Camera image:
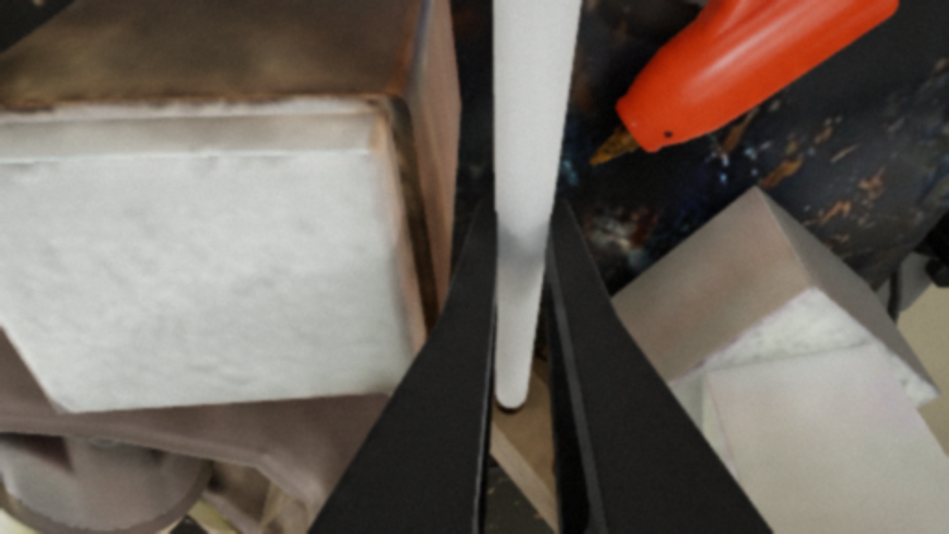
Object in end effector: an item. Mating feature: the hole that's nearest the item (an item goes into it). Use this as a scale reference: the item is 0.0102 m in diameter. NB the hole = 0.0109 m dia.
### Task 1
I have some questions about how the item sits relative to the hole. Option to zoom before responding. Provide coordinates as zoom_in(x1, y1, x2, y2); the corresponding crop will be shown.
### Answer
zoom_in(410, 280, 600, 470)
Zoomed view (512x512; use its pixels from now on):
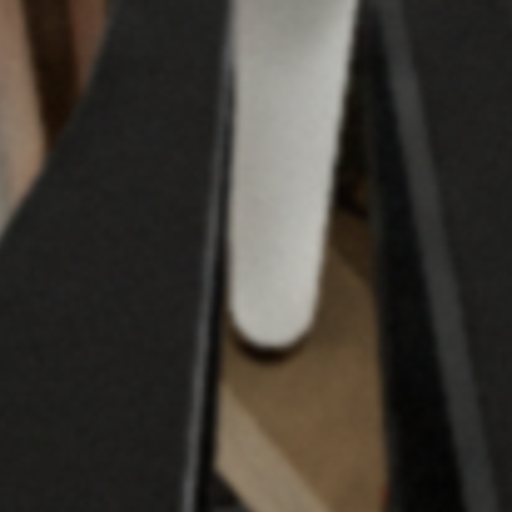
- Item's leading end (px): x=272, y=306
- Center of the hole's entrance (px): x=269, y=322
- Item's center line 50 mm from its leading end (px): x=281, y=176
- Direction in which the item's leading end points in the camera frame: [0.03, 0.42, 0.91]

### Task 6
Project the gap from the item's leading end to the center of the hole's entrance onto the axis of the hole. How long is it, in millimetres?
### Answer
Can't tell exactly from nearly end-on: probably 4 to 31 mm. A side view would help.
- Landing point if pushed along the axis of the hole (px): x=267, y=323

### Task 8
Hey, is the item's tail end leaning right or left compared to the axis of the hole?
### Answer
Left

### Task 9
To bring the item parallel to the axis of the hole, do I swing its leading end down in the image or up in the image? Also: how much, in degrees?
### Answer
Up, 3 degrees

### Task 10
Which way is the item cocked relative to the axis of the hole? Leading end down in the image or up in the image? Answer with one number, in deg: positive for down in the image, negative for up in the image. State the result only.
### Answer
3
